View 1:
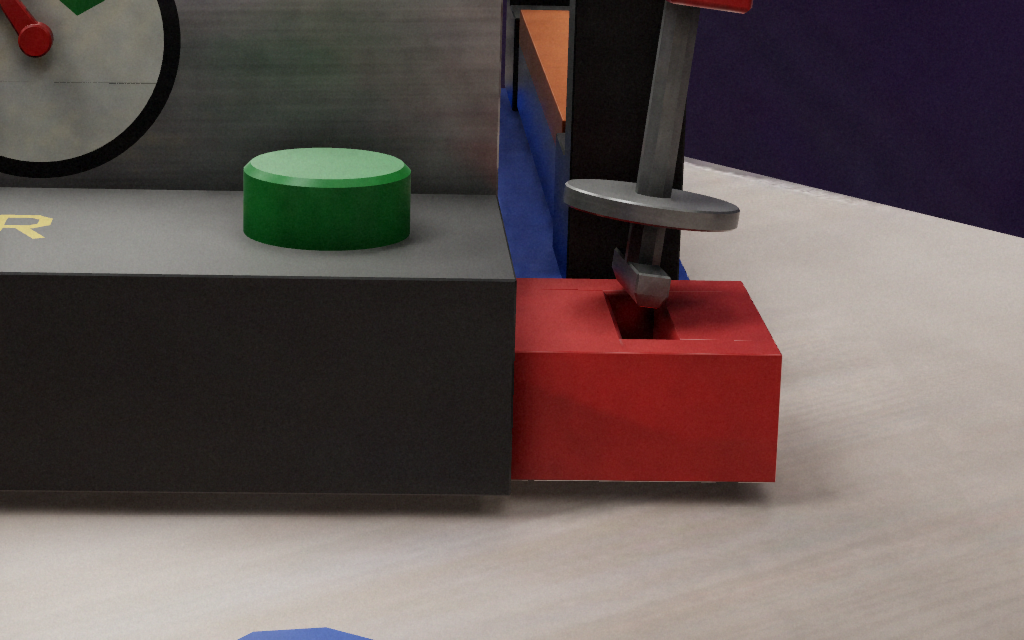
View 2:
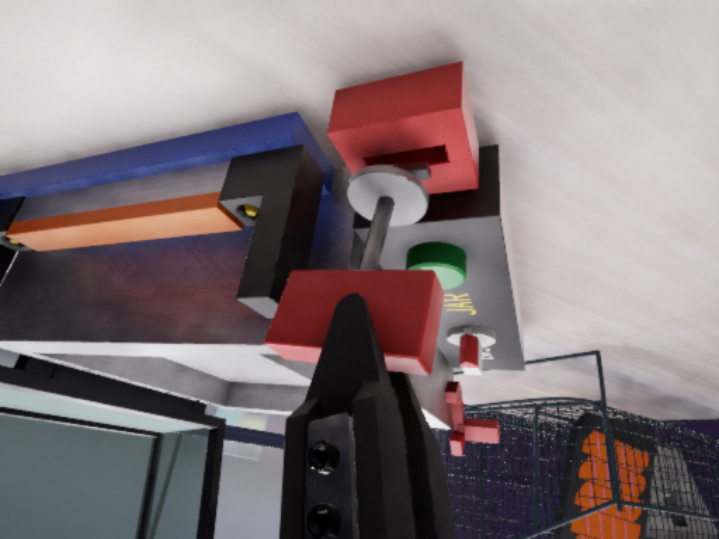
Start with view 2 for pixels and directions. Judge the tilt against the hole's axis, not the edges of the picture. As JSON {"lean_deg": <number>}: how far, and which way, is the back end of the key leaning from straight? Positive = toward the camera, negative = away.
{"lean_deg": 5}
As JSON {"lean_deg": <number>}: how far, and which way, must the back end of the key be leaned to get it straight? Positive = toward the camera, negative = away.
{"lean_deg": -5}
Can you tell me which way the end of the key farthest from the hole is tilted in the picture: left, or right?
Left
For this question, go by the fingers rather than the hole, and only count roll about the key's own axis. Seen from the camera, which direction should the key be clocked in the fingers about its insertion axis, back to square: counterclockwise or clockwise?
counterclockwise
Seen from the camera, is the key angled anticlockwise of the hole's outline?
Yes
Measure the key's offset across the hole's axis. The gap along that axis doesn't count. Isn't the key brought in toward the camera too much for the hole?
No
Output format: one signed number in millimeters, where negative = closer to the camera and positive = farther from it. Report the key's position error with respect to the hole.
1.3
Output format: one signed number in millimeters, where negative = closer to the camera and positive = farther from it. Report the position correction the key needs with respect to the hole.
-1.3
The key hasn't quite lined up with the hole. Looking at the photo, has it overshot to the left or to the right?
It has overshot to the left.
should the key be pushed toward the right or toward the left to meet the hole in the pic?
toward the right
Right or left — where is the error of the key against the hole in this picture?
Left
